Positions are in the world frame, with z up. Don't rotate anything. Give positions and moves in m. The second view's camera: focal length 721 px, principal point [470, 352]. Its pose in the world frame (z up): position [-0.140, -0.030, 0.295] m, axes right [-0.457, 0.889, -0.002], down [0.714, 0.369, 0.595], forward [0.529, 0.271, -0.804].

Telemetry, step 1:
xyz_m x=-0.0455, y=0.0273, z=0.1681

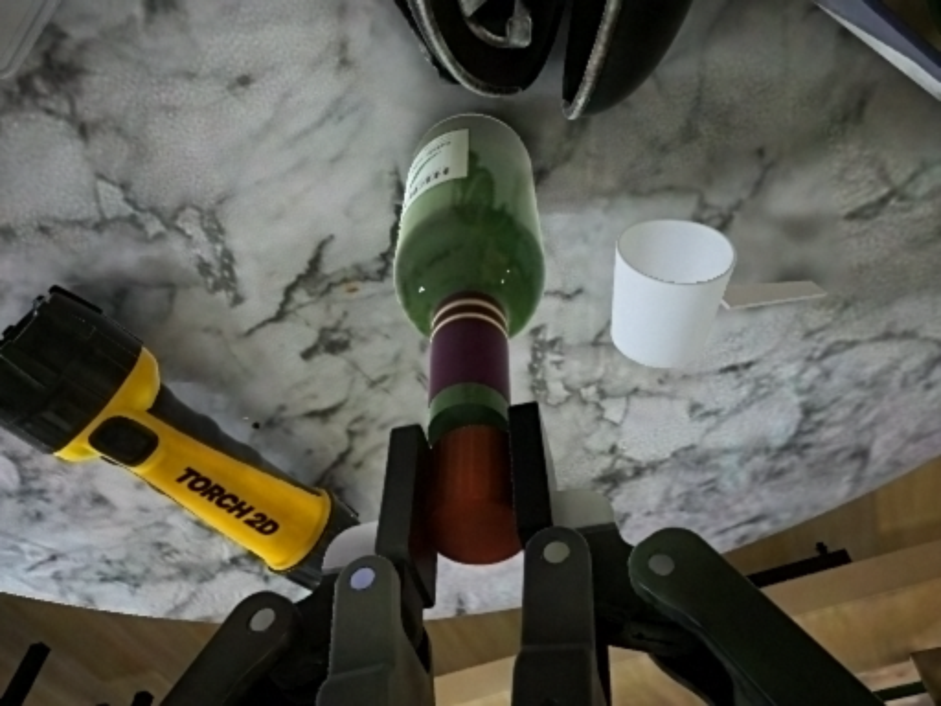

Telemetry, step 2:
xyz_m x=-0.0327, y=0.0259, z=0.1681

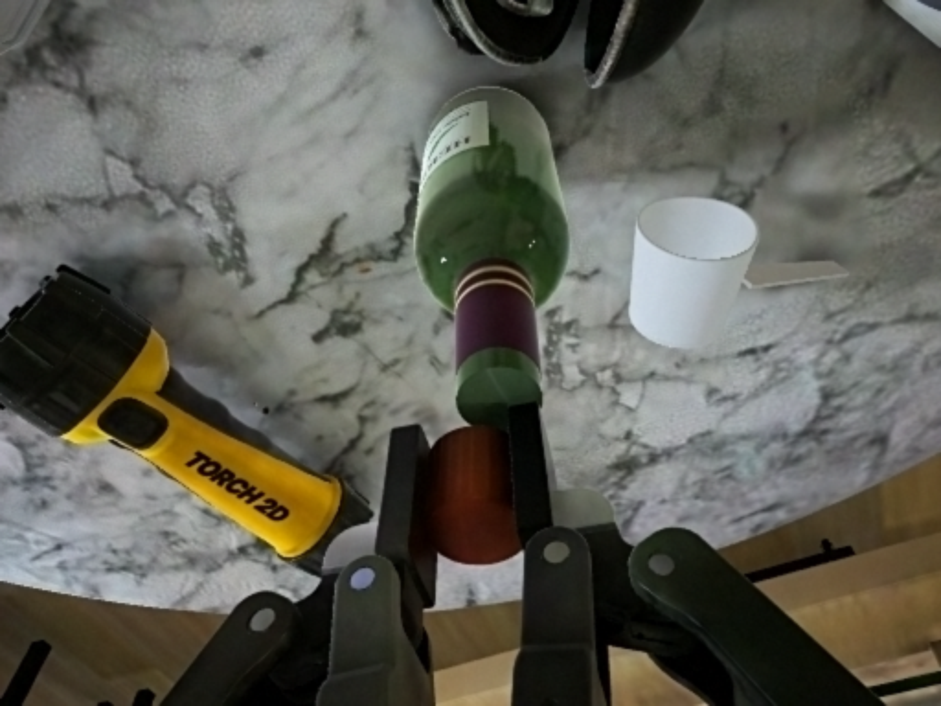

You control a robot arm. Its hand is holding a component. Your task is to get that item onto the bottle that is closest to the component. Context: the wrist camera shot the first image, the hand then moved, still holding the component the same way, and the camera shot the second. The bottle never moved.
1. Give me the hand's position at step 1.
x=-0.0455, y=0.0273, z=0.1681
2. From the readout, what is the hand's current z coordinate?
0.1681 m
